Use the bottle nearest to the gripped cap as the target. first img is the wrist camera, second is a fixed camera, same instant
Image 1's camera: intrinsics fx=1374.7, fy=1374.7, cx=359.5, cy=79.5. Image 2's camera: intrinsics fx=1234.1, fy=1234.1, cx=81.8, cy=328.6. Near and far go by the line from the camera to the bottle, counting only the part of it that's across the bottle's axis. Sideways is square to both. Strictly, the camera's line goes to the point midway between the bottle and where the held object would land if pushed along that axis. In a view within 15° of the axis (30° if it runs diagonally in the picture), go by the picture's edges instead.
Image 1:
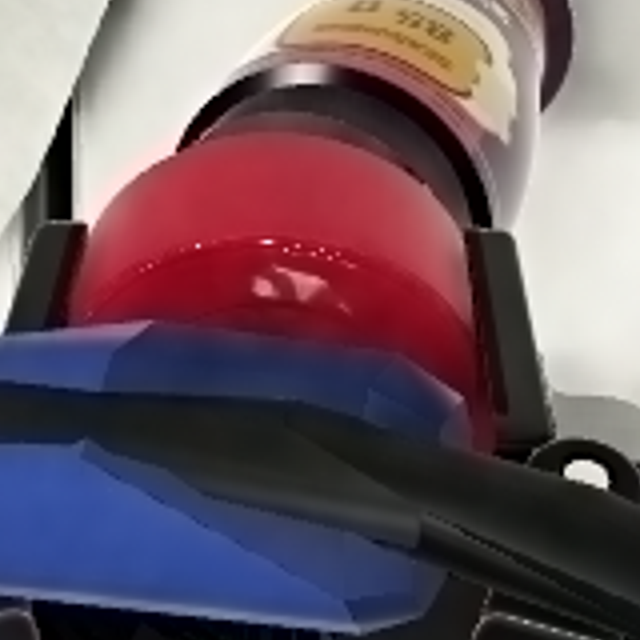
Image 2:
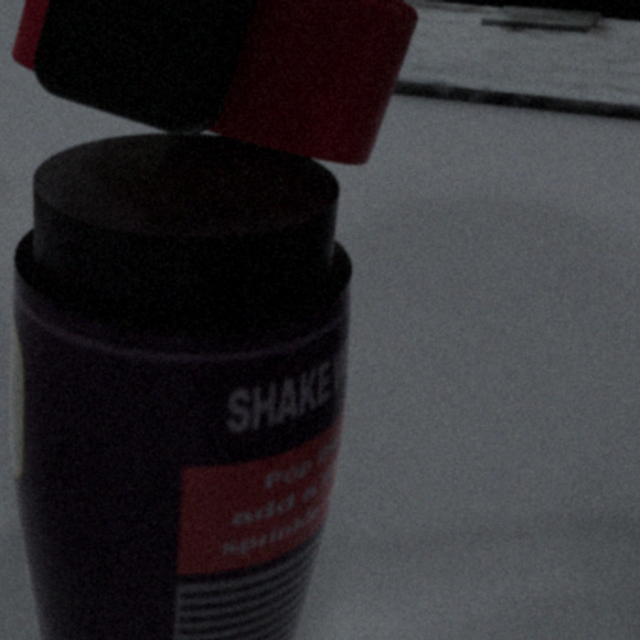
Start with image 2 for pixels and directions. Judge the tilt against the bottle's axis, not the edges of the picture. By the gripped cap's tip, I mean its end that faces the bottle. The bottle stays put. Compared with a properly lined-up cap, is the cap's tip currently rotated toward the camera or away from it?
The tip is rotated 11.8° toward the camera.

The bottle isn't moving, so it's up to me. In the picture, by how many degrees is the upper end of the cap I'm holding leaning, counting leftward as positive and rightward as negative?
-14.8°

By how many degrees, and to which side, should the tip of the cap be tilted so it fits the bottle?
14.8° to the right

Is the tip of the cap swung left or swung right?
It's swung left.
